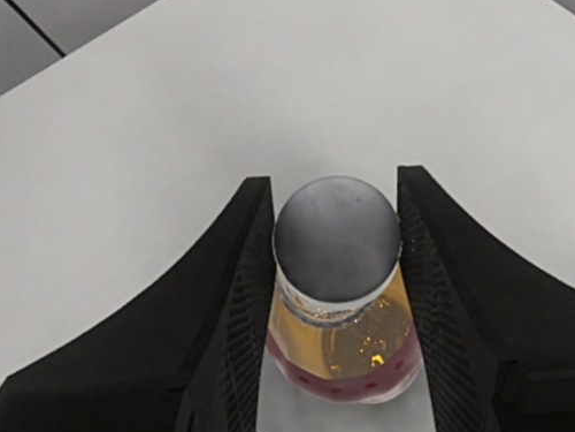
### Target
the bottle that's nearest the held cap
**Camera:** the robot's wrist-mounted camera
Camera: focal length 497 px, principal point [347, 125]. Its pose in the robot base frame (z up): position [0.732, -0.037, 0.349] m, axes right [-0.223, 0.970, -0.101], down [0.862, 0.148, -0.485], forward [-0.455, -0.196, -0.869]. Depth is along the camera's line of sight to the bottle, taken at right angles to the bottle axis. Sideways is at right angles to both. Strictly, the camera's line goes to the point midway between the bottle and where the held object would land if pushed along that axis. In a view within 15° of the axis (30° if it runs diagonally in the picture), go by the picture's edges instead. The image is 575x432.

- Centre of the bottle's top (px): [321, 258]
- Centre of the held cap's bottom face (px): [339, 247]
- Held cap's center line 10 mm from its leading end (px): [337, 237]
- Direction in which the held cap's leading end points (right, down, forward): [0.03, 0.47, 0.88]
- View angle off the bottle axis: 16.6°
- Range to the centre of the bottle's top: 13.5 cm
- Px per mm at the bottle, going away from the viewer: 3.7
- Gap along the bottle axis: 5.2 mm
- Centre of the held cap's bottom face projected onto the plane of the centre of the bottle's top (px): [341, 253]
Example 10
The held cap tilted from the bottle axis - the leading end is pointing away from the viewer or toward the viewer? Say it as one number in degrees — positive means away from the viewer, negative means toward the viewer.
3.0
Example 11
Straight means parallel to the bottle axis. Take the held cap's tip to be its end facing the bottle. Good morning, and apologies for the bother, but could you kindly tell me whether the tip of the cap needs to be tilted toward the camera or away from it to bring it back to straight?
Toward
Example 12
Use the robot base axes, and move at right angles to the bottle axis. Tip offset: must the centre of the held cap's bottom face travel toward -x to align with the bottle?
No
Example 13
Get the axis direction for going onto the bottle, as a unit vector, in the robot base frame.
[0.00, 0.00, -1.00]
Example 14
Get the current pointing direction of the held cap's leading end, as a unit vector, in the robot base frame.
[-0.01, -0.08, -1.00]
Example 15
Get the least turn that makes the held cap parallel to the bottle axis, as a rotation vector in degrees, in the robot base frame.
[4, 0, 0]
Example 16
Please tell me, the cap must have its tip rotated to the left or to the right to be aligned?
To the right.
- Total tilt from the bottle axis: 4.3°
